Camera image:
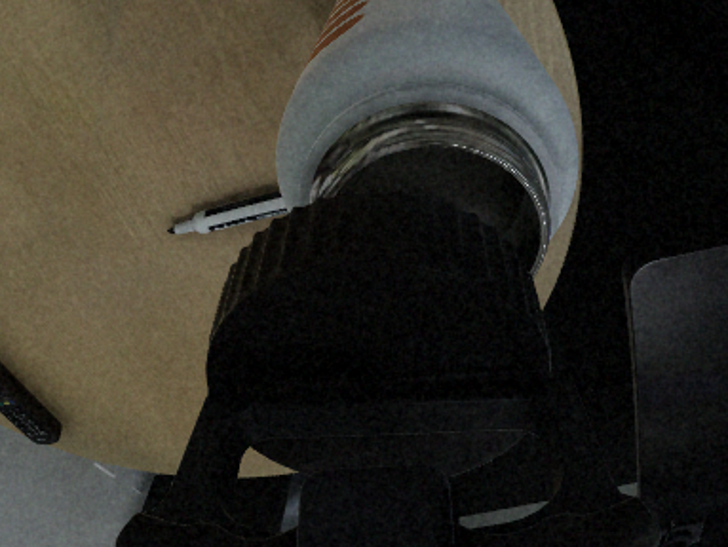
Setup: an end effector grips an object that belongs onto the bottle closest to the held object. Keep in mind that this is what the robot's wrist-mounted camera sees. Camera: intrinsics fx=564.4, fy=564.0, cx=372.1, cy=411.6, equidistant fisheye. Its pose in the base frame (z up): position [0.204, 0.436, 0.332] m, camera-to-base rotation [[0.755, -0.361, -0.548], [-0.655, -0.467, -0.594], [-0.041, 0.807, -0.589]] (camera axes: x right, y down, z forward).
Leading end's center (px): x=379, y=326
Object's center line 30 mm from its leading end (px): x=377, y=441
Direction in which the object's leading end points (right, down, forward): [0.02, -0.80, 0.60]
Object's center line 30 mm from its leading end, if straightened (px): x=374, y=442
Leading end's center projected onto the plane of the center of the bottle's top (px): x=383, y=254
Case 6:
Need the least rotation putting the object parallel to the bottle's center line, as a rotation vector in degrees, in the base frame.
[0, -2, 0]
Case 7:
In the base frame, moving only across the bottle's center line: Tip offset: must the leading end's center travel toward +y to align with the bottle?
No
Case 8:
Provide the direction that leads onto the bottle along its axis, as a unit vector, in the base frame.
[0.00, 0.00, -1.00]
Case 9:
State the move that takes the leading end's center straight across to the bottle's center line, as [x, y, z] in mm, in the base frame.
[11.4, -5.2, 0.0]
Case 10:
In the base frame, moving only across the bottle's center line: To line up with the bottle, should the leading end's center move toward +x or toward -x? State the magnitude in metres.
+x, 0.0114 m
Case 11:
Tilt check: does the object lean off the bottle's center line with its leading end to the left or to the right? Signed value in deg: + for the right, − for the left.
-1
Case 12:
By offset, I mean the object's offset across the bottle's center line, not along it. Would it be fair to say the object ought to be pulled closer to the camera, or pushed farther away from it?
pulled
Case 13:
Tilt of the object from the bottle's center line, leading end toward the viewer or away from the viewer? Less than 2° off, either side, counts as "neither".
neither
